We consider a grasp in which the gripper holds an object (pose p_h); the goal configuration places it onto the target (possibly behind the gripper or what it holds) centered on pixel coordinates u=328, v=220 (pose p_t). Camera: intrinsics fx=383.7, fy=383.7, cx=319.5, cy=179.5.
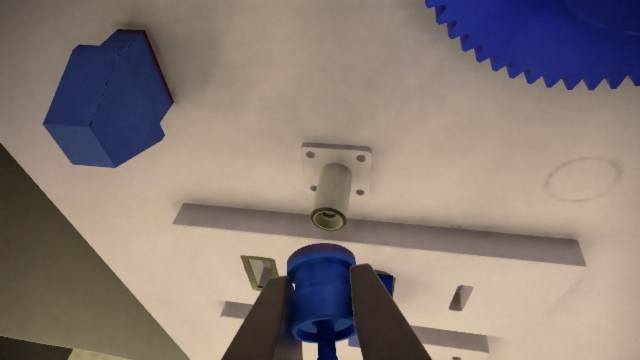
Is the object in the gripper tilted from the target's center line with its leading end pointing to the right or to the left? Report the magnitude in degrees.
left, 13 degrees
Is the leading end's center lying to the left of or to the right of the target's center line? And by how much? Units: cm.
0.00 cm
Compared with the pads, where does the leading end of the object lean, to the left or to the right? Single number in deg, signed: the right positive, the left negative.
0
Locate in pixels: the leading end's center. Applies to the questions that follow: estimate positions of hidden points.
[320, 260]
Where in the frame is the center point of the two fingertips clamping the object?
[317, 286]
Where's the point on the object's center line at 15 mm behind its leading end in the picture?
[325, 330]
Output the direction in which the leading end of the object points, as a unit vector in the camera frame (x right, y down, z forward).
[-0.06, -0.75, 0.66]
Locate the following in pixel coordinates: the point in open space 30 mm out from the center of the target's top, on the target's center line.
[303, 354]
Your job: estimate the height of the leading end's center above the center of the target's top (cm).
1.01 cm
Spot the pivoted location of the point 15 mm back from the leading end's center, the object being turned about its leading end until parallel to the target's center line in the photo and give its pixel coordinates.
[308, 329]
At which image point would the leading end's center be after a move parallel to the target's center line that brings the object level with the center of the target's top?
[327, 222]
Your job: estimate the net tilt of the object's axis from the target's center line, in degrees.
13 degrees
